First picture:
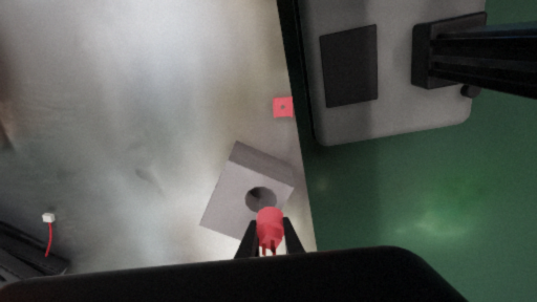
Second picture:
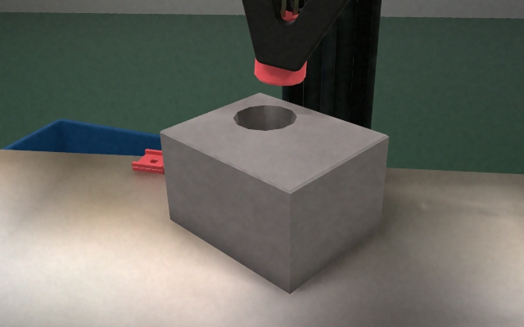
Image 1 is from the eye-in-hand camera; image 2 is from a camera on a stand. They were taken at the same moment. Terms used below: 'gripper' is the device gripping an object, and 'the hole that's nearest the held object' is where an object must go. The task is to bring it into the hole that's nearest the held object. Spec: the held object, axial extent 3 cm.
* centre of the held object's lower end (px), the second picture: (279, 77)
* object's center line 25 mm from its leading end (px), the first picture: (270, 248)
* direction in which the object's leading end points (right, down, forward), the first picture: [-0.01, -0.46, 0.89]
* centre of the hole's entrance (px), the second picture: (265, 117)
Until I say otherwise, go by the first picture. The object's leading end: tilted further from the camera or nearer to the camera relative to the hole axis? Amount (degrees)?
nearer, 4°
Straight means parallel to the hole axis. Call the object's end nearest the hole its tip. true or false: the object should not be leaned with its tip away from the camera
false
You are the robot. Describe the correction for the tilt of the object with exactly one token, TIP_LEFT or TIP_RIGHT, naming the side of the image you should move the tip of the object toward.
TIP_RIGHT
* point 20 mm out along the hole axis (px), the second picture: (264, 61)
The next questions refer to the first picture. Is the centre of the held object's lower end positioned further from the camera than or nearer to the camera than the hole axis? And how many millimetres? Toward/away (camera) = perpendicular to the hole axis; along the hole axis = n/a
further, 3 mm
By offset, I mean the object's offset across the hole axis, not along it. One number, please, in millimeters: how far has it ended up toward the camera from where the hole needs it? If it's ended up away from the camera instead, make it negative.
-3 mm
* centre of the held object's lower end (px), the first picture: (270, 216)
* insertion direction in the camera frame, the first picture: [0.02, -0.40, 0.92]
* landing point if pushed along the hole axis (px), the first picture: (270, 204)
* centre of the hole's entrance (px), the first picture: (260, 200)
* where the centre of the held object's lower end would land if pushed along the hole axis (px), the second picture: (279, 111)
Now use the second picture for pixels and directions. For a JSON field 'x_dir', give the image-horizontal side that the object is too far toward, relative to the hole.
right
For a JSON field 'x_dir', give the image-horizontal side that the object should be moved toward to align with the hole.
left
